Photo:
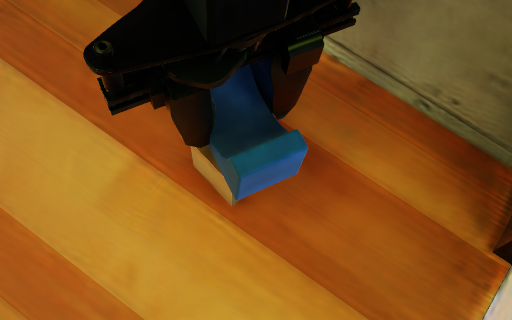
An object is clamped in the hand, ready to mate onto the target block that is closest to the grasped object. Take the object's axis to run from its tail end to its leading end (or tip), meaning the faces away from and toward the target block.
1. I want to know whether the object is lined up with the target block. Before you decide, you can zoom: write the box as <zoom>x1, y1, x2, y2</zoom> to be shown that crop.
<zoom>120, 20, 310, 210</zoom>
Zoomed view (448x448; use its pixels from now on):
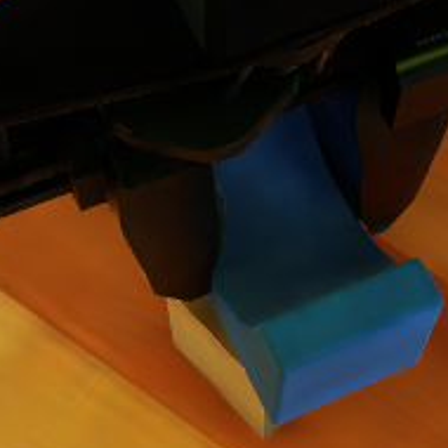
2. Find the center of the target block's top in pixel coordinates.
(269, 291)
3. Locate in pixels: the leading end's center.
(274, 257)
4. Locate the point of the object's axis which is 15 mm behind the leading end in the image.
(280, 221)
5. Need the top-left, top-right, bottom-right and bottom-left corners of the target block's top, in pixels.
(160, 284), (274, 195), (377, 298), (263, 393)
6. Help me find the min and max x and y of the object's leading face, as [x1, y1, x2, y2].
[136, 103, 418, 429]
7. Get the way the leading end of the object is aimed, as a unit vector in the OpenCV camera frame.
[-0.10, 0.37, 0.92]
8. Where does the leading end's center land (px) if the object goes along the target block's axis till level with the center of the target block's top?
(274, 278)
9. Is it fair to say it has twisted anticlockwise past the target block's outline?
No
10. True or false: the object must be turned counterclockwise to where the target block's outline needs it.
True
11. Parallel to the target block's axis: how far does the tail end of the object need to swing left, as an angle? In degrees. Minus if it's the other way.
3
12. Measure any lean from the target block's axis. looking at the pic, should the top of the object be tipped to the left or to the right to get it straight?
left
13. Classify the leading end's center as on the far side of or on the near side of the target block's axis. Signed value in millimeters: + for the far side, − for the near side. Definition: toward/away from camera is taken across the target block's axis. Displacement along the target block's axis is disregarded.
2.7
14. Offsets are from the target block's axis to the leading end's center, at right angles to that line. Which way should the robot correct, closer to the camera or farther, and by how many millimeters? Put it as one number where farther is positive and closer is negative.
-2.7 mm
